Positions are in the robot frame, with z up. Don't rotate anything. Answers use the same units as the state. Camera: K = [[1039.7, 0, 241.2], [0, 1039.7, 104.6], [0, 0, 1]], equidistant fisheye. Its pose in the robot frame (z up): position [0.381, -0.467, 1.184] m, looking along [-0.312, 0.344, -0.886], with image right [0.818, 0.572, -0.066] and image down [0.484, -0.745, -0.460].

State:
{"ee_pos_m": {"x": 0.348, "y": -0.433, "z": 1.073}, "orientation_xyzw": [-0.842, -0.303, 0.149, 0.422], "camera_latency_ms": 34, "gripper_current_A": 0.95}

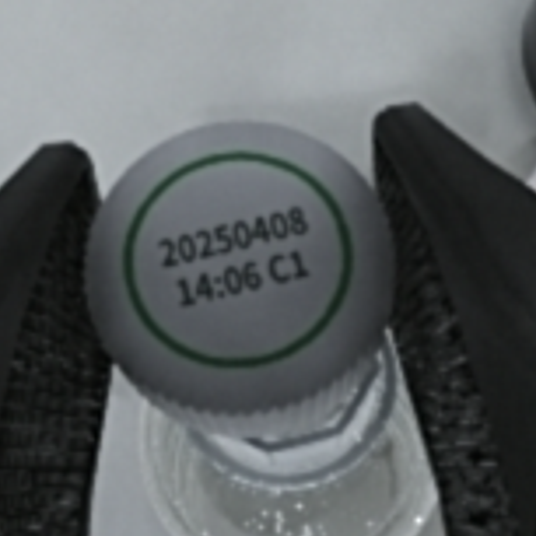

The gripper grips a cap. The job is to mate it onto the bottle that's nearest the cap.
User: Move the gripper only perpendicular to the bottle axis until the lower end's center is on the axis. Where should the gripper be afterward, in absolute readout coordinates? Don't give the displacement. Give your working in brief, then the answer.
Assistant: Now at {"x": 0.348, "y": -0.433, "z": 1.073}
Move by {"x": 0.003, "y": 0.001, "z": 0.000}
x: 0.348 + 0.003 = 0.351
y: -0.433 + 0.001 = -0.432
z: 1.073 + 0.000 = 1.073
Answer: {"x": 0.351, "y": -0.432, "z": 1.073}
